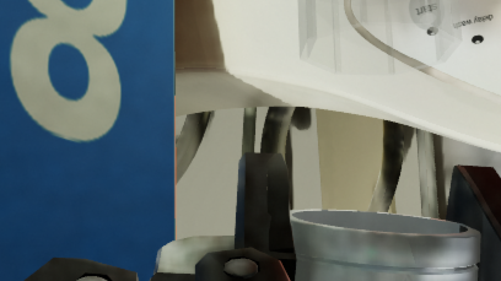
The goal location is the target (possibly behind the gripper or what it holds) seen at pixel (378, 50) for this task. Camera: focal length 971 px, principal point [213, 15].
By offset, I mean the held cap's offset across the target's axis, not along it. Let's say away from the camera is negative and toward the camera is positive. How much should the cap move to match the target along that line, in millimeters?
+2.6 mm
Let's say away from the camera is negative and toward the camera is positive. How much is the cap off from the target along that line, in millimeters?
-2.6 mm
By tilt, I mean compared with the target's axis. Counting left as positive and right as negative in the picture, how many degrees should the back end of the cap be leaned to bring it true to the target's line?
-7°
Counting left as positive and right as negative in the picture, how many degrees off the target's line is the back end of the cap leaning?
7°
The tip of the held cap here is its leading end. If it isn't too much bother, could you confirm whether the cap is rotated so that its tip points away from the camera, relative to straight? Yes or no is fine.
No
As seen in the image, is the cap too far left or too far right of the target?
Too far left
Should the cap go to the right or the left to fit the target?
It should go to the right.
